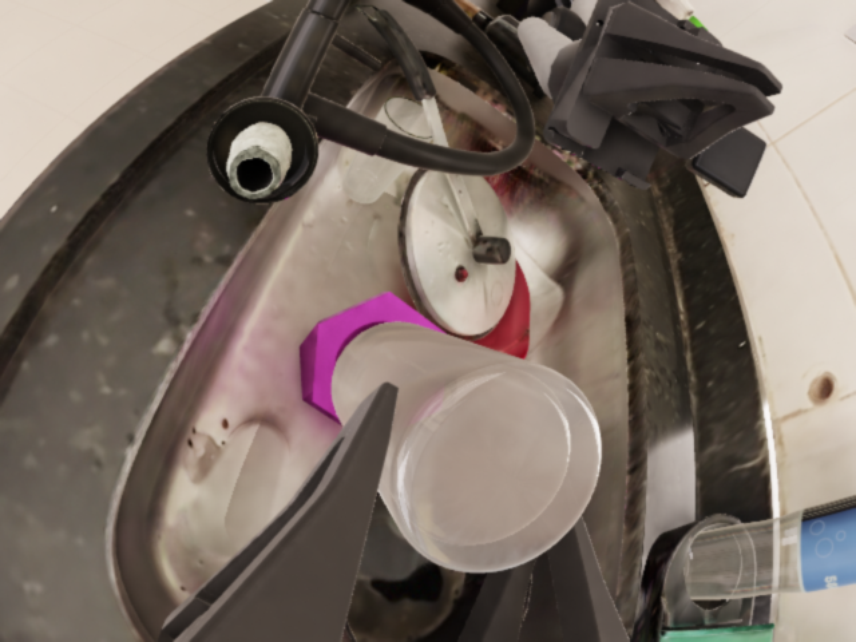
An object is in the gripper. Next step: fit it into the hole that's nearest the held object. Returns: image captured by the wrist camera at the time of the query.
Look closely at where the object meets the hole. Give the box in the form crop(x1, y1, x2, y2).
crop(320, 220, 640, 540)
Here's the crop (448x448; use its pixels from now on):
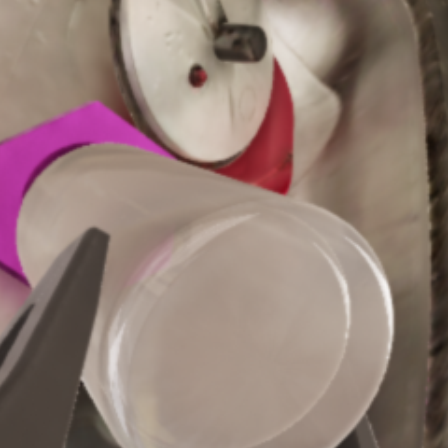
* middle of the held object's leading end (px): (108, 234)
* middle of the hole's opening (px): (87, 208)
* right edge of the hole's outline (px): (151, 206)
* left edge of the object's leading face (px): (16, 238)
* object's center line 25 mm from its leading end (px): (124, 251)
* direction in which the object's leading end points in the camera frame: [-0.25, -0.05, 0.97]
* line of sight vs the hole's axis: 13°
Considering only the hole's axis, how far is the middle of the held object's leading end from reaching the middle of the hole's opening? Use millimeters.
Can't tell exactly when looking along the axis: about 94 to 125 mm. A look from the side would help.
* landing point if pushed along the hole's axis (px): (73, 192)
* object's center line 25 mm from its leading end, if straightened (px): (123, 252)
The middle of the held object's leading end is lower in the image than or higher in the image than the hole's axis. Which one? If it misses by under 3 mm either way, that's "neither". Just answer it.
higher
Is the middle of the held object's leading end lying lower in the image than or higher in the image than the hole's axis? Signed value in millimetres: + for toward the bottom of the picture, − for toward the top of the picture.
-8.5
